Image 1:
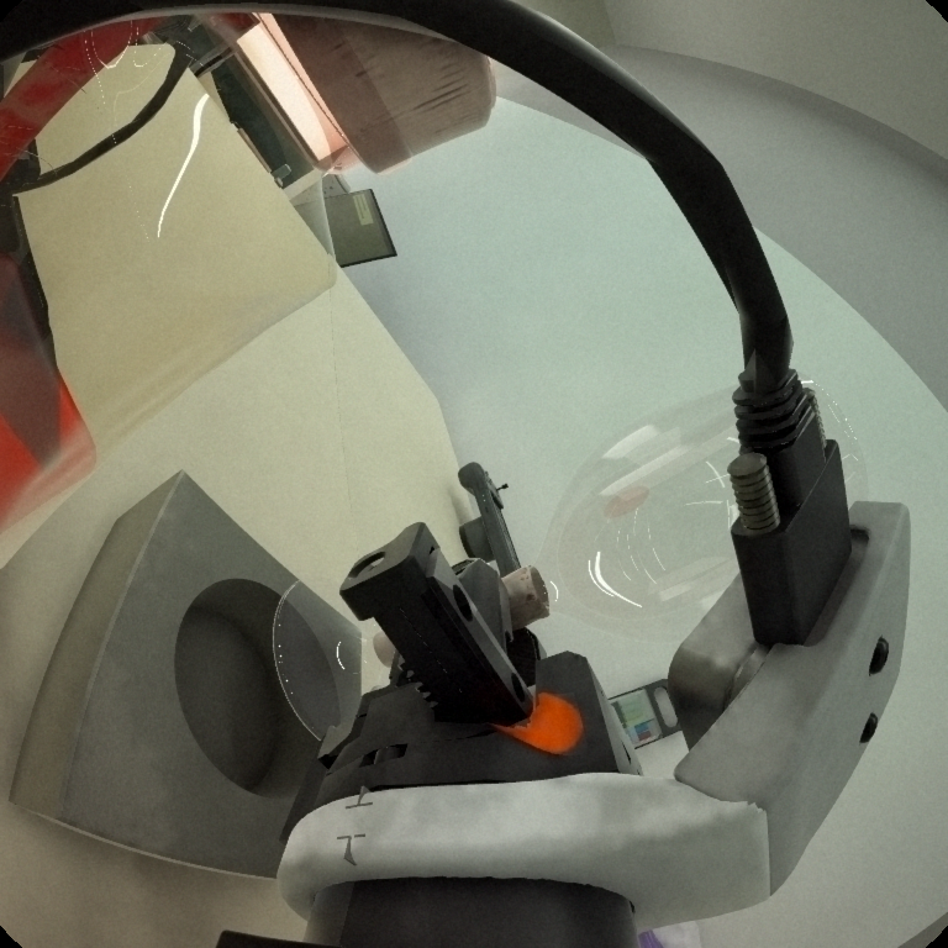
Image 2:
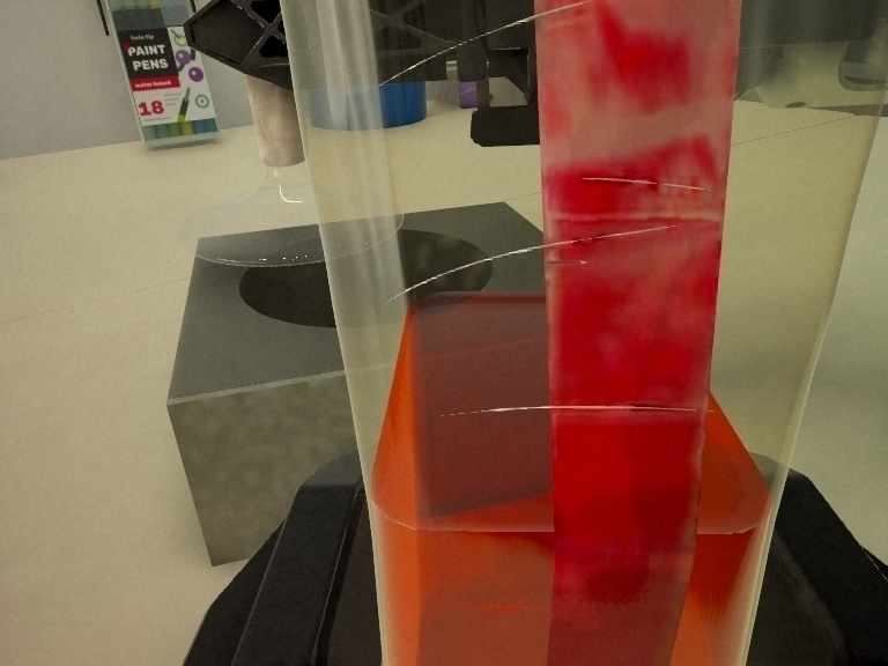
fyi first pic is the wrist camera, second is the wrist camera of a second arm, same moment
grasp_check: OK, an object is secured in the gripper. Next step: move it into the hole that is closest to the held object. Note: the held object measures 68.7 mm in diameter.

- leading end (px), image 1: [341, 664]
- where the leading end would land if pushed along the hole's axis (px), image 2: [297, 249]
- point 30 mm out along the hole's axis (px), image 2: [357, 167]
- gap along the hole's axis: 9 mm
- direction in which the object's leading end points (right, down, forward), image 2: [0.02, 0.87, 0.49]
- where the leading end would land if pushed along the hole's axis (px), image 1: [323, 669]
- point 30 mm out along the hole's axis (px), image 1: [341, 665]

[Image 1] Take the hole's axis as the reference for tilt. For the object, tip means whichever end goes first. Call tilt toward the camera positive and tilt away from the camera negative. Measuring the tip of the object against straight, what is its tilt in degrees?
-2°

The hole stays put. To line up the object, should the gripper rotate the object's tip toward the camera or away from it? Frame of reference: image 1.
Rotate the tip 2° toward the camera.
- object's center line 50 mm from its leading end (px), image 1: [461, 621]
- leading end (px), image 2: [294, 223]
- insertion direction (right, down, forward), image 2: [0.04, 0.88, 0.47]
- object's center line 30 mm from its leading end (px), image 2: [280, 124]

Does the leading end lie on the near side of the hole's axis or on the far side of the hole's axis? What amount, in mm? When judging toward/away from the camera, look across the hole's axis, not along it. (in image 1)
far side, 32 mm

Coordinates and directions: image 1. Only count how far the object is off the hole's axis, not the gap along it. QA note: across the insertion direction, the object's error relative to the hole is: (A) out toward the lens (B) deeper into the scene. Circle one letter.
B
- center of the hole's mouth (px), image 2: [367, 270]
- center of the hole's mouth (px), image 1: [269, 686]

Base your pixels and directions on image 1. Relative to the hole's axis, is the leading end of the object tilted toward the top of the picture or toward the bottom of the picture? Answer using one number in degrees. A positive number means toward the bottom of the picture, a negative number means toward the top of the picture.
1

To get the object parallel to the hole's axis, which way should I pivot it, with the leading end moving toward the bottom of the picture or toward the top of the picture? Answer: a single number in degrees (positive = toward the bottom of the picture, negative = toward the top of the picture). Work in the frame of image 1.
-1
